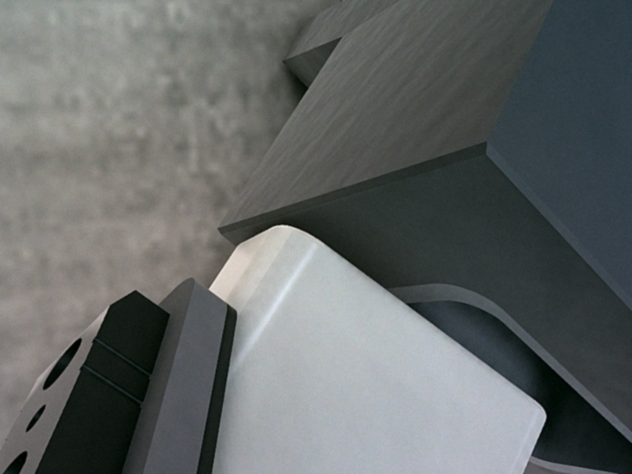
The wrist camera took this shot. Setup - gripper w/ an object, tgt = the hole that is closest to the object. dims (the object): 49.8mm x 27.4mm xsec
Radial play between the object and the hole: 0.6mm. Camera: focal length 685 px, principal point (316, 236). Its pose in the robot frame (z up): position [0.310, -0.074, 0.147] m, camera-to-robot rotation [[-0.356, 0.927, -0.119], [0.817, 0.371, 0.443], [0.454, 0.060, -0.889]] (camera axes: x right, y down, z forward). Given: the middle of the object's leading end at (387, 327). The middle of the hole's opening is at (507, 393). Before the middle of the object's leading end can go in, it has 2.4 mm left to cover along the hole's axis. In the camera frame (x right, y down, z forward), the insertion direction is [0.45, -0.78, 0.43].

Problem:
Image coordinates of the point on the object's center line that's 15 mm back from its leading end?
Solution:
(340, 414)
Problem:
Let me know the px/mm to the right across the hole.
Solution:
6.5
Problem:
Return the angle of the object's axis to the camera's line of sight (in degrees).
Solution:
74
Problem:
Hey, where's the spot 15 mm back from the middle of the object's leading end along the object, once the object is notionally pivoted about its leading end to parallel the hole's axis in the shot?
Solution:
(345, 415)
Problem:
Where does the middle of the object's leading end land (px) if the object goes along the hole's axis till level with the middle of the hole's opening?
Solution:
(393, 314)
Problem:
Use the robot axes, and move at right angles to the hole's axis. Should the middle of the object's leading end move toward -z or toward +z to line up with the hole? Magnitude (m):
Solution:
0.0051 m +z
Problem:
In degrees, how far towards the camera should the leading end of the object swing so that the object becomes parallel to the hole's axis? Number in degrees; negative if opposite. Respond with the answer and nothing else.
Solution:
-5
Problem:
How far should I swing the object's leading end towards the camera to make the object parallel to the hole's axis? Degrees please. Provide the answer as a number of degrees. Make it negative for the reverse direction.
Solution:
-5
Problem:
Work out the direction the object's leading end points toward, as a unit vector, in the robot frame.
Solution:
[-0.96, 0.26, -0.12]
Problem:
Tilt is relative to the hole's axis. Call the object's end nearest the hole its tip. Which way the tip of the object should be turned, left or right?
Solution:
It should be turned to the left.
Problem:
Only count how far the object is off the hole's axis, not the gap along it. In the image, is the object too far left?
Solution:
Yes
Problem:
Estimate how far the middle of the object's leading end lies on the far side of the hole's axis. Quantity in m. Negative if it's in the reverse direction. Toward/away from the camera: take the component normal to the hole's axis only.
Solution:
-0.0112
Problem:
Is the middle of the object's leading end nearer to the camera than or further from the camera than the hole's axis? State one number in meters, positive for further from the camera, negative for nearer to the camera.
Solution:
-0.0112
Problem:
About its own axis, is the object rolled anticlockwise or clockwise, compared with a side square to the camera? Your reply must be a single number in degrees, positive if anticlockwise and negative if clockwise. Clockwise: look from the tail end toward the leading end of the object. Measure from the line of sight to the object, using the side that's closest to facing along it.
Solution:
-24
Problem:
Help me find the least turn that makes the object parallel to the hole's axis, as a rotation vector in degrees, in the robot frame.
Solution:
[-1, -6, -1]
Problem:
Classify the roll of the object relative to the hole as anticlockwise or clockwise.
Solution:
anticlockwise
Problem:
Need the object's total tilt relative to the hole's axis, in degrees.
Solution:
6
